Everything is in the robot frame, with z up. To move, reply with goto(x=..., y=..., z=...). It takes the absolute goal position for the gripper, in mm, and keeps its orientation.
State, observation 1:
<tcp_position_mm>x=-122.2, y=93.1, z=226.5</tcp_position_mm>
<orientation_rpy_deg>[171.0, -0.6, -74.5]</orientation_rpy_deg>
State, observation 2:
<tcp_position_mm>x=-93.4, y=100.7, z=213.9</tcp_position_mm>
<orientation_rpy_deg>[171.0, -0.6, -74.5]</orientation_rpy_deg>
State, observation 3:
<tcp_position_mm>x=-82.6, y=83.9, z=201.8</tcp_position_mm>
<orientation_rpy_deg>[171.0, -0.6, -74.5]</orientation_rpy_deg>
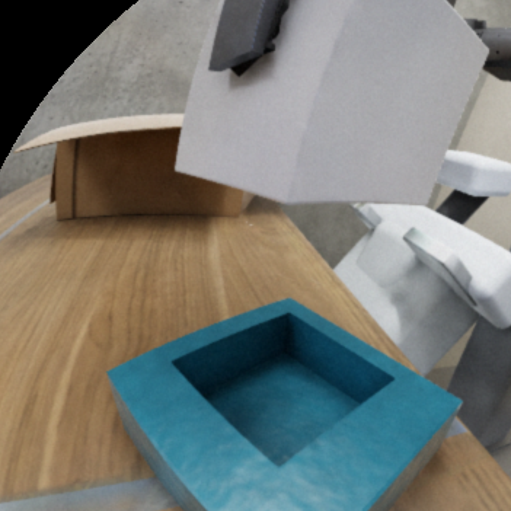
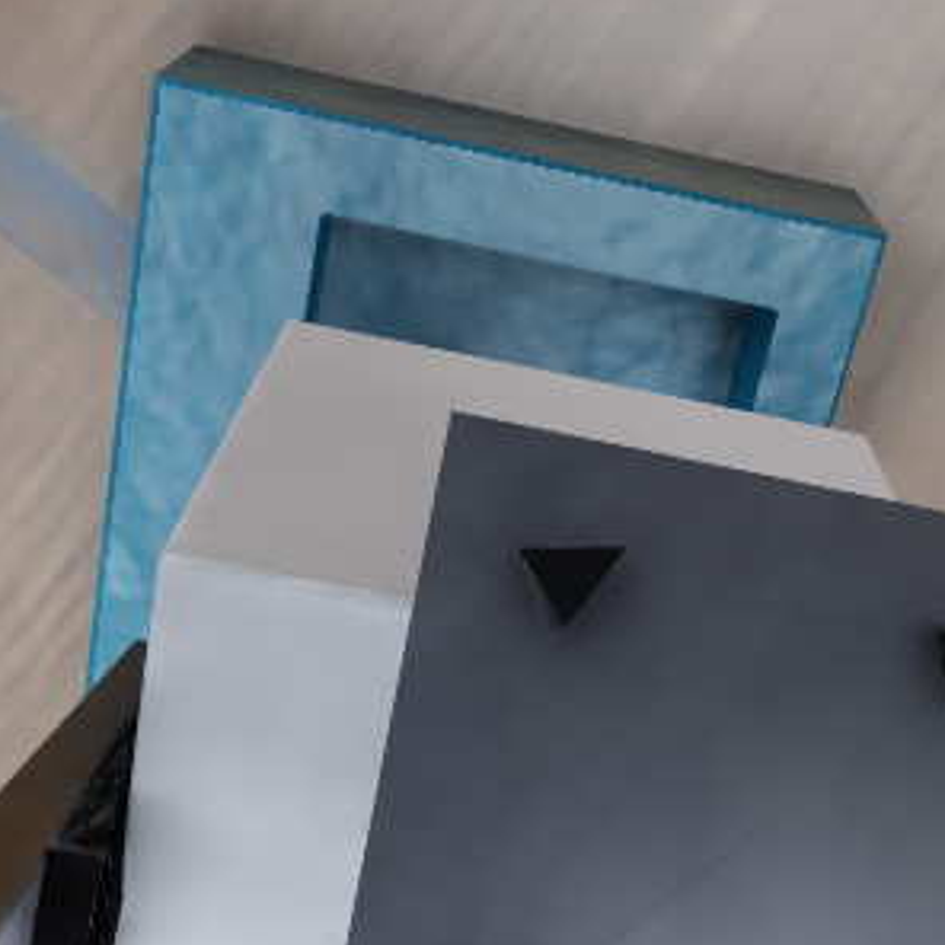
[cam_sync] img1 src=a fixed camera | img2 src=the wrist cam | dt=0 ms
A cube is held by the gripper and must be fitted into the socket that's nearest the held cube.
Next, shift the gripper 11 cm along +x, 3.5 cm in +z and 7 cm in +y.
goto(x=27.4, y=153.9, z=236.8)

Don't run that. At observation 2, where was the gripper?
x=-93.4, y=100.7, z=213.9

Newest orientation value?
[171.0, -0.6, -74.5]
